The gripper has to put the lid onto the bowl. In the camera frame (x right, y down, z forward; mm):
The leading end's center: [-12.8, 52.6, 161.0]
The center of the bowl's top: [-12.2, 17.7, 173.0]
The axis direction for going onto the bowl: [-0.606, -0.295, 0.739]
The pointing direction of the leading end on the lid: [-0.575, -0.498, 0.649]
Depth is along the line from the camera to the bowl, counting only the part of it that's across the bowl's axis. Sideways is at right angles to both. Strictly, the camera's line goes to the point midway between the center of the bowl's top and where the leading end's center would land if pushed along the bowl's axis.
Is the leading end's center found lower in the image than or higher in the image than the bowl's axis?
Lower
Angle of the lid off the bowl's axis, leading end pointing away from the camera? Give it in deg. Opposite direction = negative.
-9
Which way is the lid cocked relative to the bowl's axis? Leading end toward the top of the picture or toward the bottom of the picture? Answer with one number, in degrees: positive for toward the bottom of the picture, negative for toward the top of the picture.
-9
